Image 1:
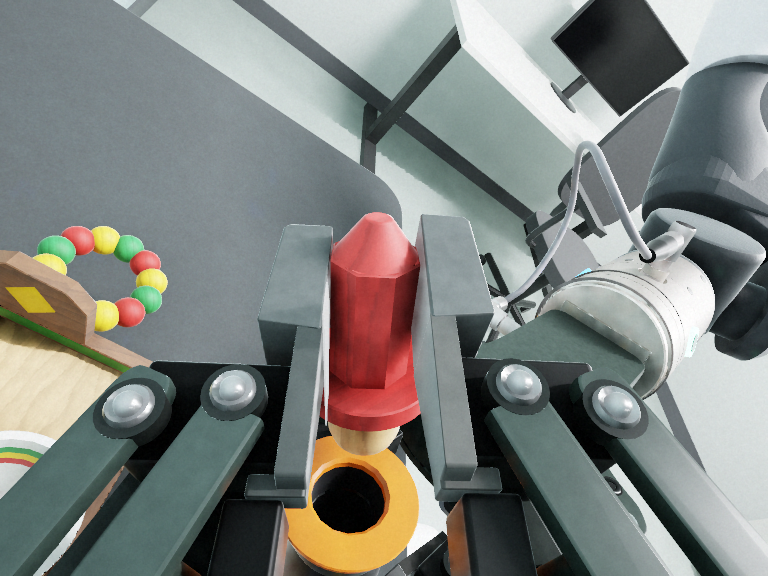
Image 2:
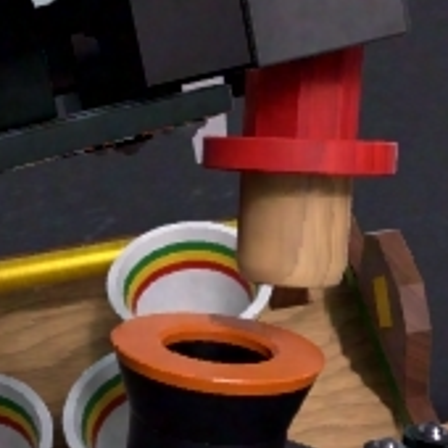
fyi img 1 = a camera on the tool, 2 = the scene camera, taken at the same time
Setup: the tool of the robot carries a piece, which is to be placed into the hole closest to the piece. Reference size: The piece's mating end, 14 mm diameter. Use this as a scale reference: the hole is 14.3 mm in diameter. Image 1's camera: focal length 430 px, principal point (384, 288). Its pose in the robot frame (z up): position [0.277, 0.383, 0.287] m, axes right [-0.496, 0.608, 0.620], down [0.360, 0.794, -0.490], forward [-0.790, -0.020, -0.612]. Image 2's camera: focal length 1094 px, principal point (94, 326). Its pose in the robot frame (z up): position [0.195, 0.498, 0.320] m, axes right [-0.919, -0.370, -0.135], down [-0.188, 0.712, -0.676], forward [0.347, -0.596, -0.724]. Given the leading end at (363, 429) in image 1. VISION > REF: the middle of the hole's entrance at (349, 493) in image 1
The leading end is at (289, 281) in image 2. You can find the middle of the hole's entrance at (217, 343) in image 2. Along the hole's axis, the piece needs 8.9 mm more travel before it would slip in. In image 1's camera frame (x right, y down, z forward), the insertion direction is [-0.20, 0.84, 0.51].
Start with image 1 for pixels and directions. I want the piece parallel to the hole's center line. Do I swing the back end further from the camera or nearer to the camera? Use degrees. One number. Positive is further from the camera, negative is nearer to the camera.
3

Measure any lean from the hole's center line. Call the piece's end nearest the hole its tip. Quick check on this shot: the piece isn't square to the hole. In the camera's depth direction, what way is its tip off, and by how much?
Away from the camera, 3°

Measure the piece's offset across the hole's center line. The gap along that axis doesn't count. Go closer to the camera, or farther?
Closer.

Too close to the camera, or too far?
Too far.

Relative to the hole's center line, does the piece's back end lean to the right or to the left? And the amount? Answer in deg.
left, 7 degrees

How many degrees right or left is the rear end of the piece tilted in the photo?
7° left.
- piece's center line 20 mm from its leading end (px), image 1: (368, 352)
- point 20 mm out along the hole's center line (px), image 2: (236, 191)
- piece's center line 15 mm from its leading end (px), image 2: (297, 163)
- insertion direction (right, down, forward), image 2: [-0.08, 0.95, 0.30]
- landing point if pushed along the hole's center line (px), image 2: (279, 347)
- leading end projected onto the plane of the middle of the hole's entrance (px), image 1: (355, 457)

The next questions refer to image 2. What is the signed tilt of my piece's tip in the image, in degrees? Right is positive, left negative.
4°

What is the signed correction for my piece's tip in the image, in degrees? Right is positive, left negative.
-4°
